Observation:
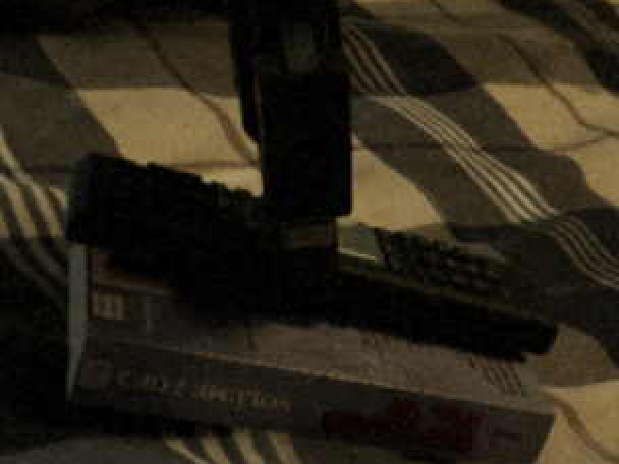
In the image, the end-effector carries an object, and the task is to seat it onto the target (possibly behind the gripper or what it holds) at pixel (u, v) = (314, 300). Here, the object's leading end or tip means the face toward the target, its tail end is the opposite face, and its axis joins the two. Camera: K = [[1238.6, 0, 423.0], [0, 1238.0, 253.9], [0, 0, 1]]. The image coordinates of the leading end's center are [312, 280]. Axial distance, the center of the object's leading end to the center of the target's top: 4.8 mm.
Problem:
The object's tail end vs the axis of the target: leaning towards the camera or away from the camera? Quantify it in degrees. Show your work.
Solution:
Leading end at [312, 280]
10 mm back along its center line: [321, 257]
If it were straight, that would be at [320, 257]
The difference has a component of 0.1 px away from the camera
At about 1.08 px/mm, that's 0.1 / 1.08 = 0.1 mm
Its tail end leans asin(0.1 / 10) = 1° that way, so its leading end points towards the camera
So: away, 1°
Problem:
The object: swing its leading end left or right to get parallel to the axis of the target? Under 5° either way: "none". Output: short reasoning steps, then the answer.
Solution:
Leading end at [312, 280]
10 mm back along its center line: [321, 257]
If it were straight, that would be at [320, 257]
The difference has a component of 0.8 px right
At about 2.66 px/mm, that's 0.8 / 2.66 = 0.3 mm
Its tail end leans asin(0.3 / 10) = 2° that way, so its leading end points left
So: none
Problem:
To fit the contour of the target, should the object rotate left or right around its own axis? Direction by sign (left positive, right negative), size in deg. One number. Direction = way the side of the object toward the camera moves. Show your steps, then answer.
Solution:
Across its leading end, its midline runs from [69, 220] to [525, 332]
Matched to the target, that would run from [69, 224] to [523, 328]
So it's rolled about 2° left
So: -2
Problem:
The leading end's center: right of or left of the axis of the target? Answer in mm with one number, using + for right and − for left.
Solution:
-3.2
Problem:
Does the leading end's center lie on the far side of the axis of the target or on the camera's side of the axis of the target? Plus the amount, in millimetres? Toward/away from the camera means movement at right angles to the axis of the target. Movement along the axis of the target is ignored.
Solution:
far side, 6.7 mm
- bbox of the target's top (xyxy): [83, 193, 559, 415]
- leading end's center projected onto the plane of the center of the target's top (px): [308, 290]
